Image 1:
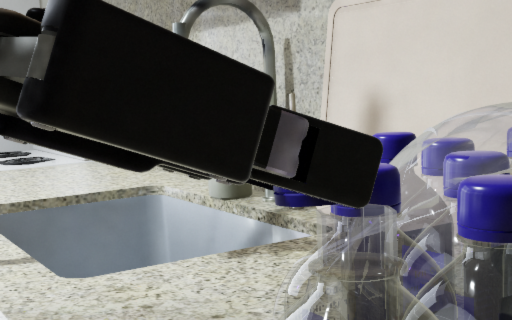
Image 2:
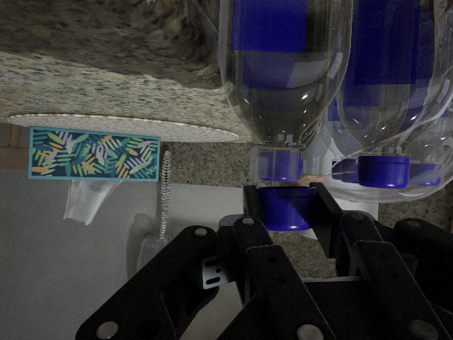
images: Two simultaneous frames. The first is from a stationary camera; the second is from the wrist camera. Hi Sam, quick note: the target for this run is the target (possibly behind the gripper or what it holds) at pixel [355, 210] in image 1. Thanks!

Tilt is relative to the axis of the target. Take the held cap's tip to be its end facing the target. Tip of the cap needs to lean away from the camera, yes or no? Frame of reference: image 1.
Yes

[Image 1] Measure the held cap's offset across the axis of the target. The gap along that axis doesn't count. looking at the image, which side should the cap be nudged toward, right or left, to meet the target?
right

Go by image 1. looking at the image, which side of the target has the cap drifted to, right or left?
left

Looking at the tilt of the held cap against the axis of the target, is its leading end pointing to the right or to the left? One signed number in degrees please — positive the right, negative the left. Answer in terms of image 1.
3
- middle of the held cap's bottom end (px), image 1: [322, 199]
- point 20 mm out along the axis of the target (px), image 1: [353, 147]
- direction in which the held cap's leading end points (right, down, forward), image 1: [0.09, 0.99, 0.05]
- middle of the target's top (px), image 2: [273, 179]
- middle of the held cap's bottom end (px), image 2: [284, 187]
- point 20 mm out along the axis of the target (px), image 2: [271, 216]
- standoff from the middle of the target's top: 3.5 mm
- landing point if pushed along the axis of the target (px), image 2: [285, 180]
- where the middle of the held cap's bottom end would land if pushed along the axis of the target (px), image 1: [323, 210]
